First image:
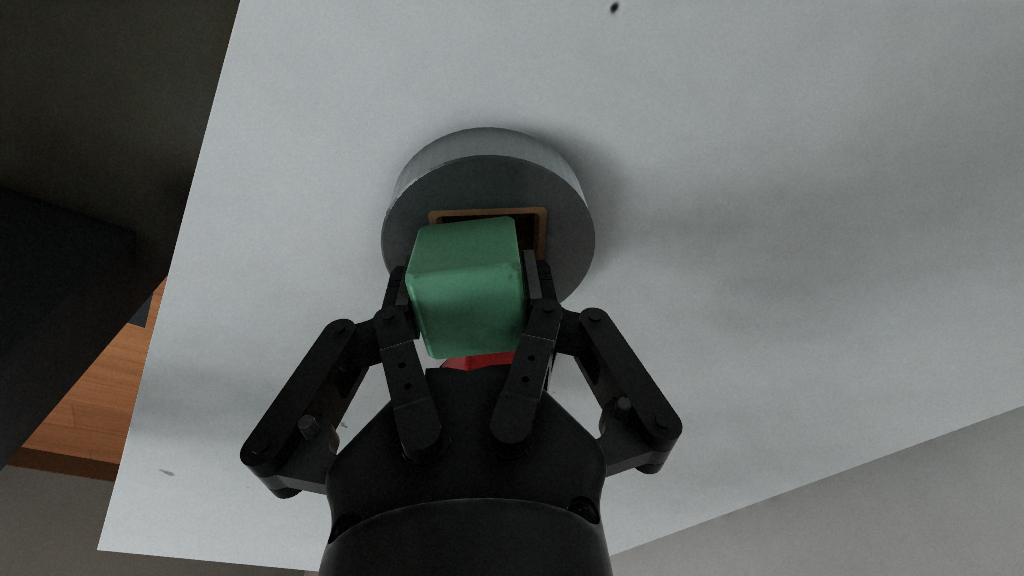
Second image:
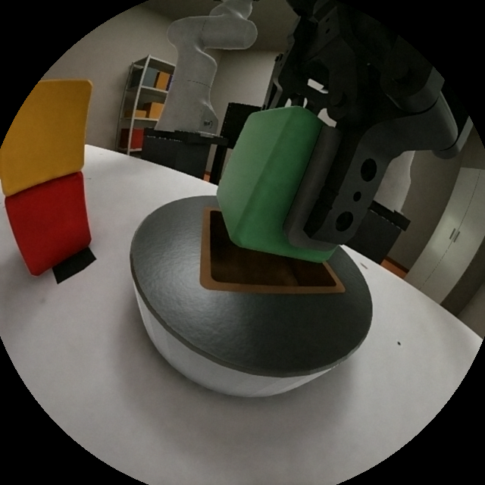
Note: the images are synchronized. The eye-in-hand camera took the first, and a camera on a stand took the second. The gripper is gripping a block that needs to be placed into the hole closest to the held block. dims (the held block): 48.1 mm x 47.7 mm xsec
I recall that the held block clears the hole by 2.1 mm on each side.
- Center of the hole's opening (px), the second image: (267, 243)
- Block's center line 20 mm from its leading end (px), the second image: (286, 190)
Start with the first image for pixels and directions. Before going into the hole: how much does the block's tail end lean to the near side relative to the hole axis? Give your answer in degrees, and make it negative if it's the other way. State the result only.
8
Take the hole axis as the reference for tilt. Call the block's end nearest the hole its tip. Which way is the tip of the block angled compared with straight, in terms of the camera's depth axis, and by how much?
Away from the camera, 8°
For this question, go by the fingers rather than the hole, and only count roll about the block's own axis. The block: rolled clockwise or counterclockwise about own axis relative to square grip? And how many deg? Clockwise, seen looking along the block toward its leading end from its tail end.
6° counterclockwise
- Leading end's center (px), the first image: (473, 260)
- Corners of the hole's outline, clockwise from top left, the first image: (435, 216), (539, 212), (536, 289), (447, 293)
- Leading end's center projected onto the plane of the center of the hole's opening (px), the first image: (473, 256)
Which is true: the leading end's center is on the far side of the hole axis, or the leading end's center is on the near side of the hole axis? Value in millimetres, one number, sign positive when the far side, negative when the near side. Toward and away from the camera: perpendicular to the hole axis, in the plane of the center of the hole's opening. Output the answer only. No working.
-0.1
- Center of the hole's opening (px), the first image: (489, 256)
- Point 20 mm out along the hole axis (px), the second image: (283, 203)
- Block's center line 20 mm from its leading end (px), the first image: (472, 281)
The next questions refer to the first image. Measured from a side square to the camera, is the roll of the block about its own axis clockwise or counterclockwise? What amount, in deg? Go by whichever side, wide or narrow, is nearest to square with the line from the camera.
11° counterclockwise
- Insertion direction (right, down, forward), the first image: [-0.06, -0.68, 0.73]
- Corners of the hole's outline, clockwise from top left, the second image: (210, 209), (294, 225), (338, 286), (210, 281)
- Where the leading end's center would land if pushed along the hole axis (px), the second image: (264, 233)
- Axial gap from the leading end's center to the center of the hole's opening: 3.7 mm
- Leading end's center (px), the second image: (266, 226)
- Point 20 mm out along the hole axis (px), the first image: (490, 281)
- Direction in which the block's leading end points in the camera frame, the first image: [-0.05, -0.57, 0.82]
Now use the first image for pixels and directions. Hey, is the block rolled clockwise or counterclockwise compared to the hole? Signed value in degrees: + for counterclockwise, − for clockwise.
5
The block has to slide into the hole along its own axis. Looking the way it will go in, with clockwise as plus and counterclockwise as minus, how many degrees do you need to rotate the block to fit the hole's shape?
+5°
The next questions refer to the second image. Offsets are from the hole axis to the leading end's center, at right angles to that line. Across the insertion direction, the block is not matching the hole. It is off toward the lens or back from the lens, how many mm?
Back from the lens, 8.1 mm.
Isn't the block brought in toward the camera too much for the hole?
No
